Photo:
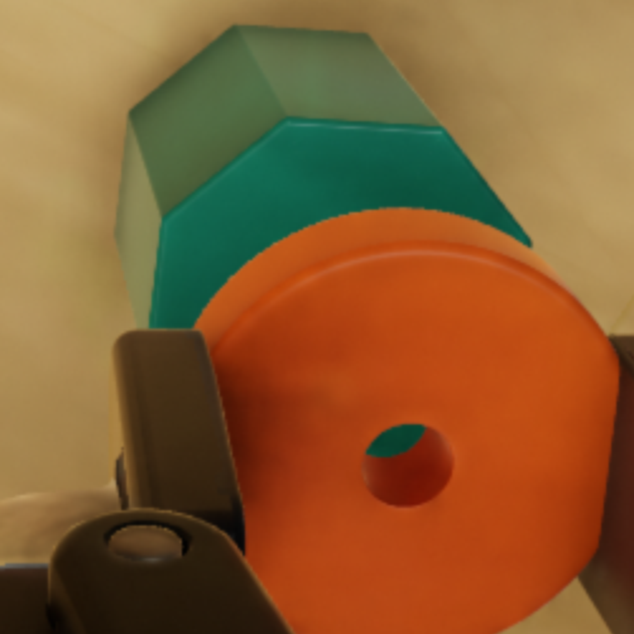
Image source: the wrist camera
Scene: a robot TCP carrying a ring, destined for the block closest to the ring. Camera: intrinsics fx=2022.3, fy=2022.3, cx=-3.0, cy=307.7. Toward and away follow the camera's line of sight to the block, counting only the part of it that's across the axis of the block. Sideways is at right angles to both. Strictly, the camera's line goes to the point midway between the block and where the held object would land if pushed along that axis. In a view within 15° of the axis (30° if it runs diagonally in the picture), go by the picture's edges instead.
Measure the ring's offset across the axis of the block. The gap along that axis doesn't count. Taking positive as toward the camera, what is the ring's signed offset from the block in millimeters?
+3.0 mm
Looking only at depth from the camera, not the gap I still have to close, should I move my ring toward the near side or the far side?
Toward the far side.
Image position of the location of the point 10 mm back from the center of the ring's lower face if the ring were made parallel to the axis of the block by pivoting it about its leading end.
[409, 464]
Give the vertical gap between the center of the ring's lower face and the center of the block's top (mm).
30.9
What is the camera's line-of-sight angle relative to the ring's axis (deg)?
25.9
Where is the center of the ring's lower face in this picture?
[383, 412]
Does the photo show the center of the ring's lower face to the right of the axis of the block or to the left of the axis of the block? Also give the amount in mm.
0.6 mm left
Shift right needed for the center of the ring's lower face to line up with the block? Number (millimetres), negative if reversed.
0.6
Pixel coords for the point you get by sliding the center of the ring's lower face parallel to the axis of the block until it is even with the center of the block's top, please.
[319, 281]
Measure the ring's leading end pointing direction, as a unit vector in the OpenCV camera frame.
[-0.01, -0.35, 0.94]
